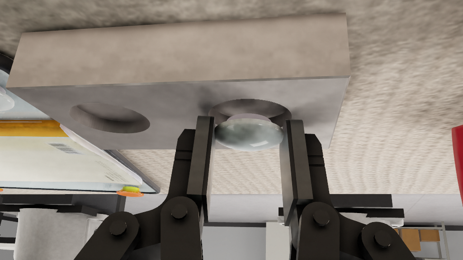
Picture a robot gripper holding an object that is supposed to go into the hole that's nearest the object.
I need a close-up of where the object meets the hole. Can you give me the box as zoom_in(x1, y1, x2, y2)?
zoom_in(170, 60, 320, 210)
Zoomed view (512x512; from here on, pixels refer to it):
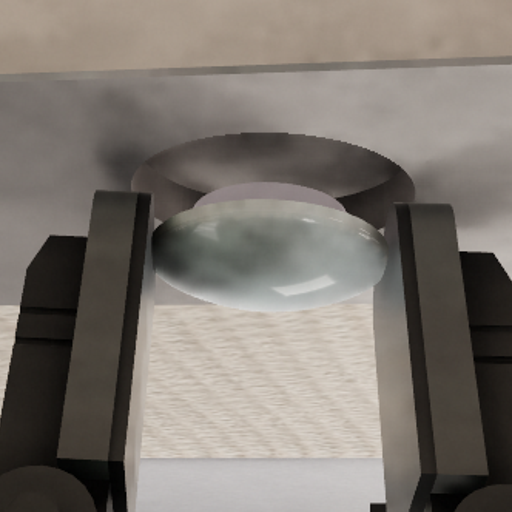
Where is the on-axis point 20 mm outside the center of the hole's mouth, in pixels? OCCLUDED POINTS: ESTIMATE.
[267, 350]
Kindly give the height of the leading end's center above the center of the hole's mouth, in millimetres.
3 mm
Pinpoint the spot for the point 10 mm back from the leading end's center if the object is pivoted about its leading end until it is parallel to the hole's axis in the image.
[266, 293]
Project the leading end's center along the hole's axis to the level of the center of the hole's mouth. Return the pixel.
[270, 197]
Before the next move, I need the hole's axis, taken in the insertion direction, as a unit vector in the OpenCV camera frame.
[0.05, -0.93, 0.36]
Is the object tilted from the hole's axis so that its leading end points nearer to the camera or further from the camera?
further
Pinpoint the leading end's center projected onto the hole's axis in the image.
[271, 215]
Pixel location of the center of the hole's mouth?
[272, 195]
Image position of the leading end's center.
[269, 217]
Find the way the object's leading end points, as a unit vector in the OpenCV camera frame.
[0.05, -0.91, 0.41]
